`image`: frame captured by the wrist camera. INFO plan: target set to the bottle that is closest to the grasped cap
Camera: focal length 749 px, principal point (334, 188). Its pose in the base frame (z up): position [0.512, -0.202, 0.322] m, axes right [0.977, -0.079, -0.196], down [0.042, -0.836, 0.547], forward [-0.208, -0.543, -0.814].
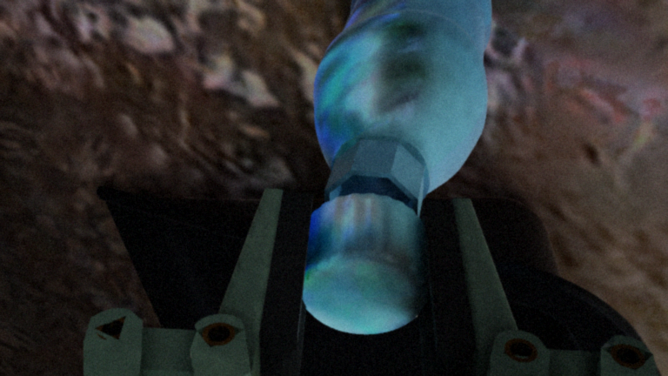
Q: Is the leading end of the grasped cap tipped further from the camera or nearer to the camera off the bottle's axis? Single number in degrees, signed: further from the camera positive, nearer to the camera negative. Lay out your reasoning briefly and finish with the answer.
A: Leading end at (364, 237)
10 mm back along its center line: (363, 266)
If it were straight, that would be at (357, 261)
The difference has a component of 3.9 px further from the camera
At about 3.12 px/mm, that's 3.9 / 3.12 = 1.2 mm
Its back end leans asin(1.2 / 10) = 7° that way, so its leading end points nearer to the camera
Answer: -7

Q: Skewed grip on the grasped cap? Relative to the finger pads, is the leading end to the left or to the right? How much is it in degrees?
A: 0°

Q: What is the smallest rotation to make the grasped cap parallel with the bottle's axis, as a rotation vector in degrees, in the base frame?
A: [-10, -8, 0]

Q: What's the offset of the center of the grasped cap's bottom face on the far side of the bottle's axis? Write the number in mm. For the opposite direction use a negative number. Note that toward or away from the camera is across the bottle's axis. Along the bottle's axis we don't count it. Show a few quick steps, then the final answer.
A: Leading end at (364, 237), bottle at (370, 211)
Gap along the axis ≈ 9.0 mm
Pushed straight on, it lands at (370, 216)
Its miss has a component of 5.3 px further from the camera
Scale that way ≈ 3.04 px/mm
Offset = 5.3 / 3.04 = 1.7 mm
Answer: 1.7

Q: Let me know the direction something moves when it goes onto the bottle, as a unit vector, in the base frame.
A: [0.00, 0.00, -1.00]

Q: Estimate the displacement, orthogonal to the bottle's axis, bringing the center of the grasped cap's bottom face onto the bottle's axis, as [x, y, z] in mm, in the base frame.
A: [0.2, 1.8, 0.0]
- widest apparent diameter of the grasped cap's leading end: 125 px
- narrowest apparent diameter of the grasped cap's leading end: 86 px
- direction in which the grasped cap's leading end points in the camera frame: [0.04, -0.68, 0.73]
